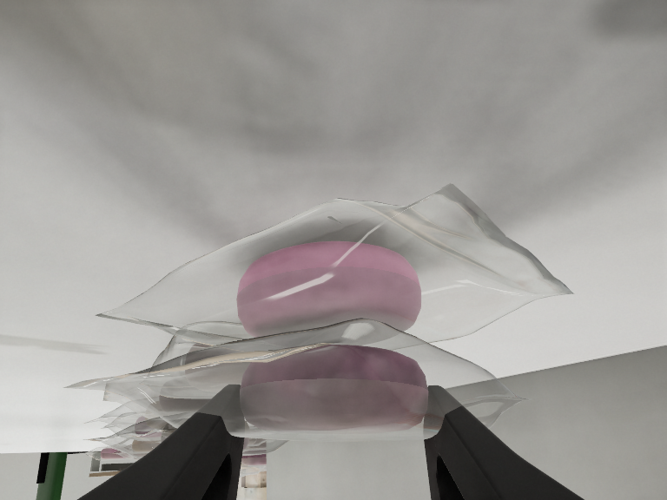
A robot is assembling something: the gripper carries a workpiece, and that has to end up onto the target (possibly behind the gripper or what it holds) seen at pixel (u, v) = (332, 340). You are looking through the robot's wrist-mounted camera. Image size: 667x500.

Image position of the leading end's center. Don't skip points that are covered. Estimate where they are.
[335, 352]
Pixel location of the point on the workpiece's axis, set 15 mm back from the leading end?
[334, 420]
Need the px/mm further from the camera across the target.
1.0
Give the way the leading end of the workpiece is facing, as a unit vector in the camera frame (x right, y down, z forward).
[0.00, -0.92, 0.40]
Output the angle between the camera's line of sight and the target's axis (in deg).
77°
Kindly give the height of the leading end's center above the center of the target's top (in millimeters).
1.3 mm
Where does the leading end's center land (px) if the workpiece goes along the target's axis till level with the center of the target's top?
[334, 347]
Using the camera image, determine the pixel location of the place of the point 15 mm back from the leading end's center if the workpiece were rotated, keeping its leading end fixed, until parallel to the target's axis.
[338, 420]
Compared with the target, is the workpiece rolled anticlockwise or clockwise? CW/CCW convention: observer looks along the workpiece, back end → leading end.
clockwise
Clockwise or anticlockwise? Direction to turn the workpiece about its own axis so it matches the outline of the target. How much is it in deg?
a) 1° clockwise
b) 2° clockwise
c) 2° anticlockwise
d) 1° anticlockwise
c
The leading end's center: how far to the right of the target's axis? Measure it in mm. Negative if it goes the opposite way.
0.6
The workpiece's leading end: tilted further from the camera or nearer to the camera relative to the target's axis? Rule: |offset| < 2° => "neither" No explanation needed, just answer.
neither
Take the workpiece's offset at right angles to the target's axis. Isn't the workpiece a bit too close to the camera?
No
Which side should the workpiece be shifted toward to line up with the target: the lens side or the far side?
the lens side
